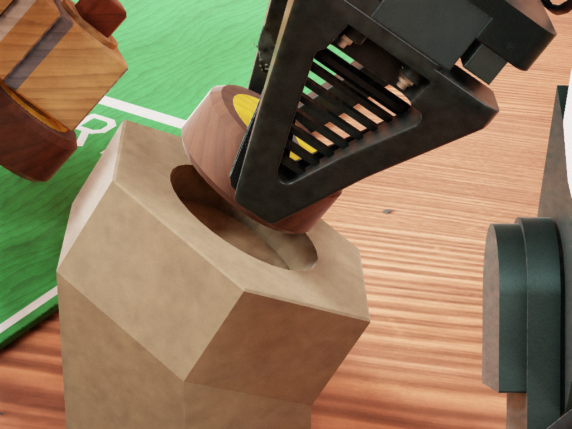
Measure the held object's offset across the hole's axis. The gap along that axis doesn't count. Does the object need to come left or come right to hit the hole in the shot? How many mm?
Right, 6.3 mm
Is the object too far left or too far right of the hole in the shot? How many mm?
Left, 6.3 mm
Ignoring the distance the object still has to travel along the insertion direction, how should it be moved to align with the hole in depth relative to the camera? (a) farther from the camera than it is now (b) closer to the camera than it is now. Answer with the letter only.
b
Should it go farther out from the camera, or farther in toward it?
Farther in toward the camera, 16.5 mm.
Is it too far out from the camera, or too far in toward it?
Too far out from the camera, 16.5 mm.
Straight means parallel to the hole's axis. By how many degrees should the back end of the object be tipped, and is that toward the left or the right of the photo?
6.0°, toward the left.
